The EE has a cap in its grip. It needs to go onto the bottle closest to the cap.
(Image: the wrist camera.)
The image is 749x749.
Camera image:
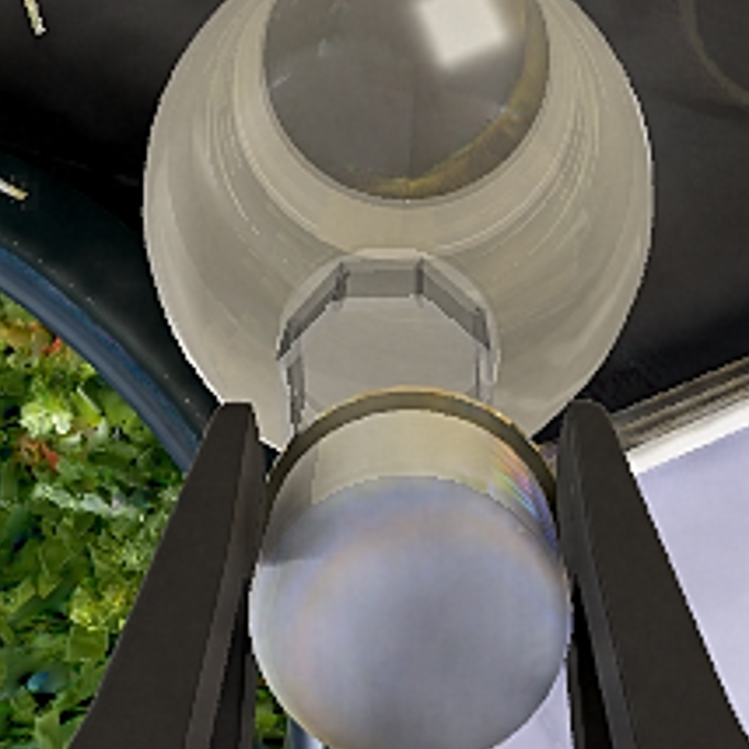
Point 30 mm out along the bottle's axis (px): [376, 539]
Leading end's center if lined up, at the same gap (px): [382, 435]
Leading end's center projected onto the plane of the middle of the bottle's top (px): [411, 495]
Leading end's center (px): [411, 536]
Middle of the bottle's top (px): [385, 400]

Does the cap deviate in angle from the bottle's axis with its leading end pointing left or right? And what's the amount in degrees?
Right, 0.3 deg

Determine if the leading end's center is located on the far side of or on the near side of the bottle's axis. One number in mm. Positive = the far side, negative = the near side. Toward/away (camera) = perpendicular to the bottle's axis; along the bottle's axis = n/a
11.2

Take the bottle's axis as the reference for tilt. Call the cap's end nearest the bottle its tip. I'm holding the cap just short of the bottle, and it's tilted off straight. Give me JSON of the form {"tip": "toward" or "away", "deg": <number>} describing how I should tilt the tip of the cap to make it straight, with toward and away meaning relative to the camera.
{"tip": "toward", "deg": 3.5}

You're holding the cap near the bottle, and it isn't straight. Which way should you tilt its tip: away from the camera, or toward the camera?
toward
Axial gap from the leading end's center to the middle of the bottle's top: 9.0 mm
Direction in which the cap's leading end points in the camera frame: [0.02, -0.13, 0.99]
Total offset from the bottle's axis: 11.6 mm
